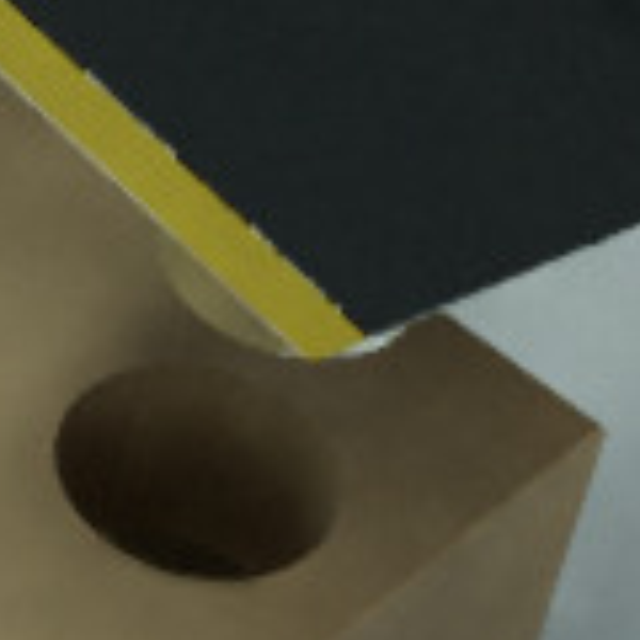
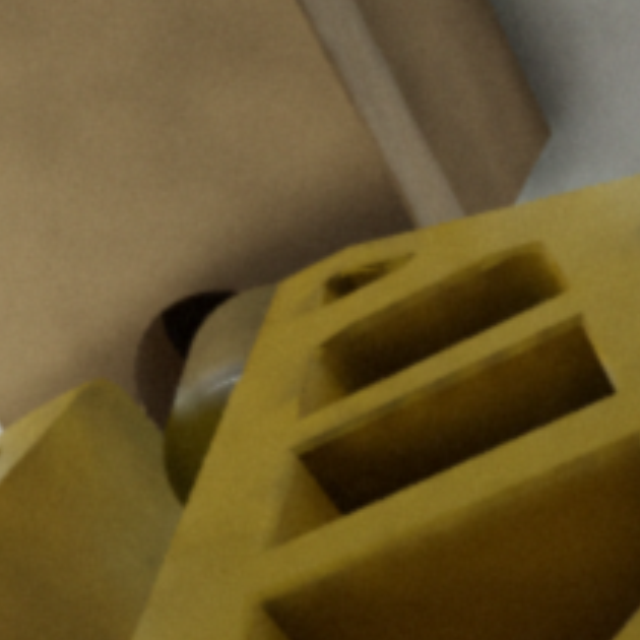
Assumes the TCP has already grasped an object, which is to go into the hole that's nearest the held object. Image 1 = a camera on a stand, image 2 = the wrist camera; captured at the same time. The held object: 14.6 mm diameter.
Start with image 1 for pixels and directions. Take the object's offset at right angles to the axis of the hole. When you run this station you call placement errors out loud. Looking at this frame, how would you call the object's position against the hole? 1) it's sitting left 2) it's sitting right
2
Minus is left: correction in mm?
-1.6 mm
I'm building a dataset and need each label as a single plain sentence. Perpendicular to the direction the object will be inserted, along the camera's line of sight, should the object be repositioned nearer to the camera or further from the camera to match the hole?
It should be repositioned nearer to the camera.
